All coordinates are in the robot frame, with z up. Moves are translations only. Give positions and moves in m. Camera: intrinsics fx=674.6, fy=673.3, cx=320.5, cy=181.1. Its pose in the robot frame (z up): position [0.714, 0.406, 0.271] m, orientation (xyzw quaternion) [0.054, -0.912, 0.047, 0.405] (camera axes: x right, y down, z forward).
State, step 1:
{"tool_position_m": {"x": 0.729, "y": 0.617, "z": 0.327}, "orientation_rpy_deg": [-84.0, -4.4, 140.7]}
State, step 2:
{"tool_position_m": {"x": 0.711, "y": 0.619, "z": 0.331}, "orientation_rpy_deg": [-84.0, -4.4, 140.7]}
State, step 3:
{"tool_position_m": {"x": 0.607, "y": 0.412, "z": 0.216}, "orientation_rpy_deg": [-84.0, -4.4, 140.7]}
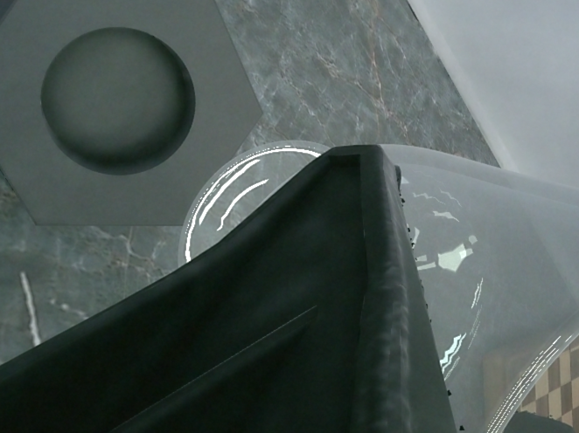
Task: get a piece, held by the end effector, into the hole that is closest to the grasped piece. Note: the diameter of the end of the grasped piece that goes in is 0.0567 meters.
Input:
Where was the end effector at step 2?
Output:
{"x": 0.711, "y": 0.619, "z": 0.331}
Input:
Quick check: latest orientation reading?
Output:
[-84.0, -4.4, 140.7]
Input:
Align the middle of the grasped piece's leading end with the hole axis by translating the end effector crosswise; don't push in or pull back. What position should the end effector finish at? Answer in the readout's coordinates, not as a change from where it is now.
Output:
{"x": 0.636, "y": 0.400, "z": 0.209}
